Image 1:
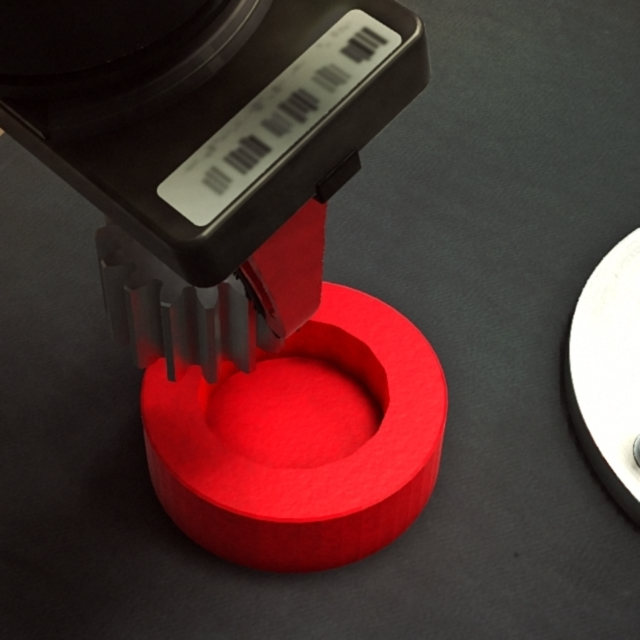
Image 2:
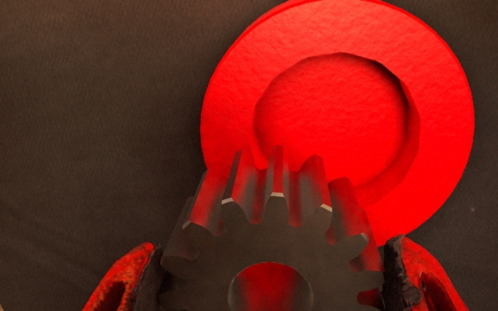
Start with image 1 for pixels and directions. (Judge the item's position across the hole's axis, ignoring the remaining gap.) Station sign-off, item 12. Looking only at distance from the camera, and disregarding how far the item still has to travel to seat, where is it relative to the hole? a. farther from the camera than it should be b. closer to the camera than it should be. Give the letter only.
a

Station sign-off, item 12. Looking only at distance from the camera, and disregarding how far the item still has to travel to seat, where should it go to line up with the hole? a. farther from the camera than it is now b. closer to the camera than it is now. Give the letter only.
b

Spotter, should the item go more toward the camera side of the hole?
Yes

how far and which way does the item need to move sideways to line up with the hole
20 mm right
